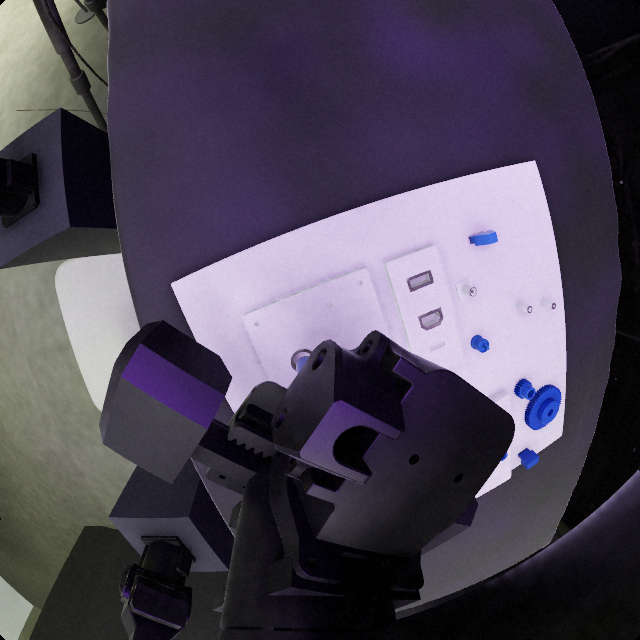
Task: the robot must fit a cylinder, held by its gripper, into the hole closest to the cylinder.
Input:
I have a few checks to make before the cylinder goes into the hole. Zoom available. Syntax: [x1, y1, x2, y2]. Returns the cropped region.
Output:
[250, 310, 350, 410]
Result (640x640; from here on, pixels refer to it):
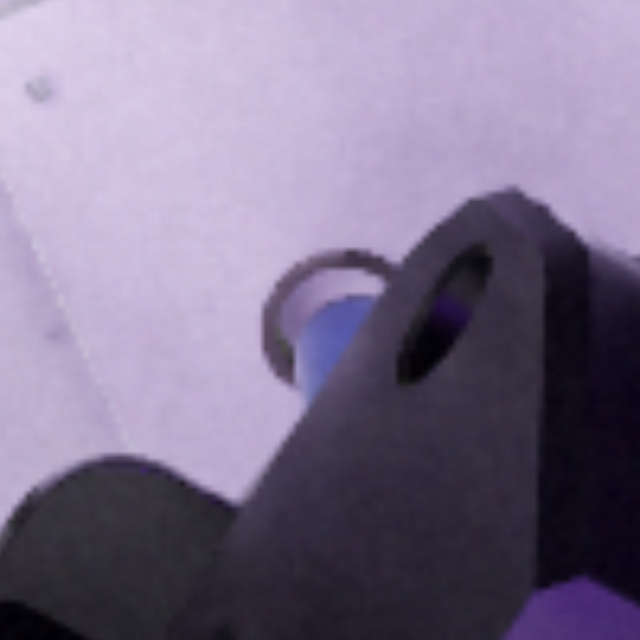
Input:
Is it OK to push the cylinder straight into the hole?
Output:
Not yet. Swing the cylinder's back end 3.1° left and 2.6° to the far side, pivoting on its leading end. Move the cylinder 0.2 cm left and 0.4 cm to the far side. Then slide it straight in.
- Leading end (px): [359, 355]
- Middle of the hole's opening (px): [342, 328]
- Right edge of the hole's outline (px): [407, 318]
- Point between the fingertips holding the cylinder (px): [392, 449]
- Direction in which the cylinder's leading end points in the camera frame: [-0.15, -0.19, 0.97]
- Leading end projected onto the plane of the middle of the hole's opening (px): [349, 299]
